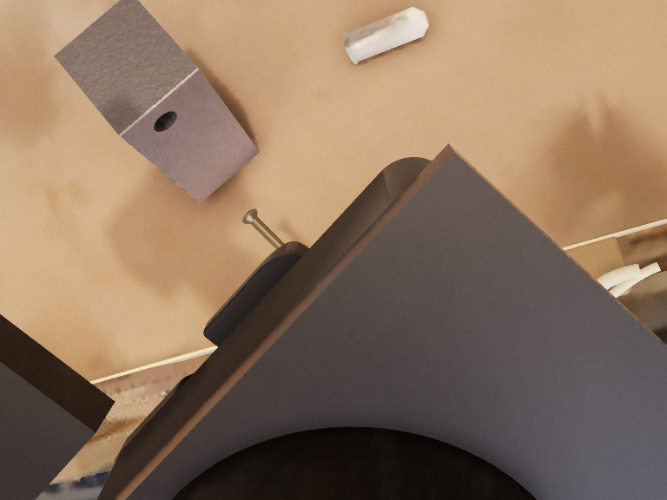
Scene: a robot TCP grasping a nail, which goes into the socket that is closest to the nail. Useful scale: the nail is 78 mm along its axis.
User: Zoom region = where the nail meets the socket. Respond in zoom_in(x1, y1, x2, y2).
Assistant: zoom_in(110, 80, 300, 270)
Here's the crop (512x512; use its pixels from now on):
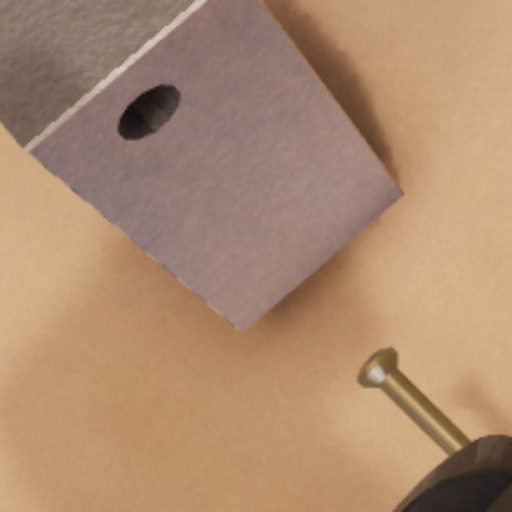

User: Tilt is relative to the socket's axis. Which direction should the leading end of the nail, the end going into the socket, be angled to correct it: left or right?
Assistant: right

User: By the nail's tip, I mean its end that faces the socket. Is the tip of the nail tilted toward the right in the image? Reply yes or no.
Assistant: no

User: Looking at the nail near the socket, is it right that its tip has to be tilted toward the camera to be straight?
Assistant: No

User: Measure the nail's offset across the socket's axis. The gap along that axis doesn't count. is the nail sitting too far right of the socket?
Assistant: yes

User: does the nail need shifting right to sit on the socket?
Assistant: no

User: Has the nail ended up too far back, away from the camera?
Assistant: Yes

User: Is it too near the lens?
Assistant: No

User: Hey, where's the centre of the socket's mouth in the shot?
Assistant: (149, 112)

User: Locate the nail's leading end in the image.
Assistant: (371, 361)

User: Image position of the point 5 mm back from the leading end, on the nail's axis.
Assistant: (408, 397)

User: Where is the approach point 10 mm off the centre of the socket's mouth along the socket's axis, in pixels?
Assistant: (209, 183)

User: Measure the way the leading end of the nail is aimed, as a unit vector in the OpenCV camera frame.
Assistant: [-0.71, -0.70, 0.10]

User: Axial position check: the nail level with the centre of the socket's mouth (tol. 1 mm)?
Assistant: no

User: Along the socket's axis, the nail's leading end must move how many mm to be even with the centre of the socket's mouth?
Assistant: 33.6 mm

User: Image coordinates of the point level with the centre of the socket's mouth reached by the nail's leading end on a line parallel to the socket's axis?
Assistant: (162, 116)
